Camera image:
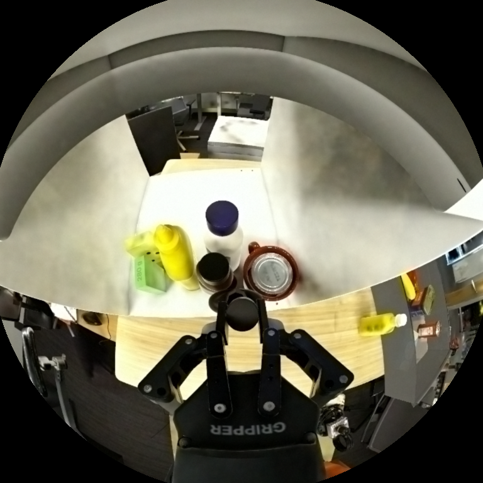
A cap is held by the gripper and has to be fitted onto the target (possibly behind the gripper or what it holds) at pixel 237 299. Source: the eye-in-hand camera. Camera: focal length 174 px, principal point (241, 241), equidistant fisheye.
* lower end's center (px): (242, 311)
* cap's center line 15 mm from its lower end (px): (242, 313)
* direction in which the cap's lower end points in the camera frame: [0.02, 0.29, 0.96]

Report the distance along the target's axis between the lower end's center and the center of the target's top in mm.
Hard to tell when looking along the axis: probably 2 to 21 mm. A look from the side would settle it.
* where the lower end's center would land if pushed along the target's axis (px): (242, 311)

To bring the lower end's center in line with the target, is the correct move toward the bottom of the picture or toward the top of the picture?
up

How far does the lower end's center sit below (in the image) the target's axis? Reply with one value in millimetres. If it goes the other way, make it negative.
13.1

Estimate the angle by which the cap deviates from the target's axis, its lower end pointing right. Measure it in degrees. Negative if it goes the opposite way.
4.7

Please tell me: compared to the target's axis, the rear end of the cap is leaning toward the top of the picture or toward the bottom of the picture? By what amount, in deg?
8.6 degrees down

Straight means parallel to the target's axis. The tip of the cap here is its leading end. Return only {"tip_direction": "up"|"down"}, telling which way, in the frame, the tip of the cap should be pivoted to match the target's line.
{"tip_direction": "down"}
